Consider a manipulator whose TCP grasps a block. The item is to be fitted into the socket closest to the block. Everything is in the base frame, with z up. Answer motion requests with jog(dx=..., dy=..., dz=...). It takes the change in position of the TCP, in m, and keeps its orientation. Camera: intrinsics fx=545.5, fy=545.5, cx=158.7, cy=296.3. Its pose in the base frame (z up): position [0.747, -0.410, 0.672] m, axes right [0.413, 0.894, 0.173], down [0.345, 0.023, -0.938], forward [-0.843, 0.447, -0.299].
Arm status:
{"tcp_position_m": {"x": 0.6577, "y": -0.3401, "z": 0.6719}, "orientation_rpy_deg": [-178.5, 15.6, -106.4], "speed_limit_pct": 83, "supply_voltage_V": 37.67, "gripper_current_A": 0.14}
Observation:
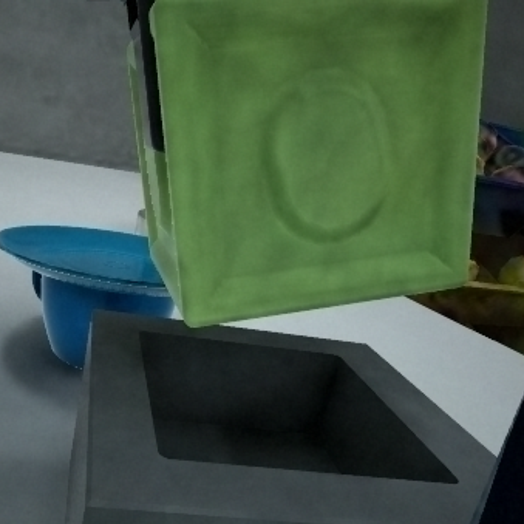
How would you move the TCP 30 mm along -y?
jog(dx=0.0000, dy=-0.0300, dz=0.0000)
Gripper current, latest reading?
0.14 A
